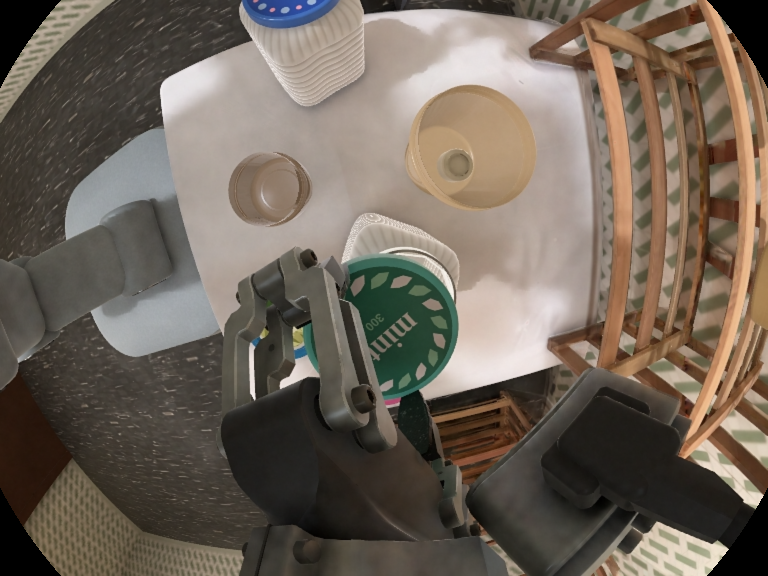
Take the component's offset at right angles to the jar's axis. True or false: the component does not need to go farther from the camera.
False

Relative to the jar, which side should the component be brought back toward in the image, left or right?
Right

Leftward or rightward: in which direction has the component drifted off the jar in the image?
Leftward
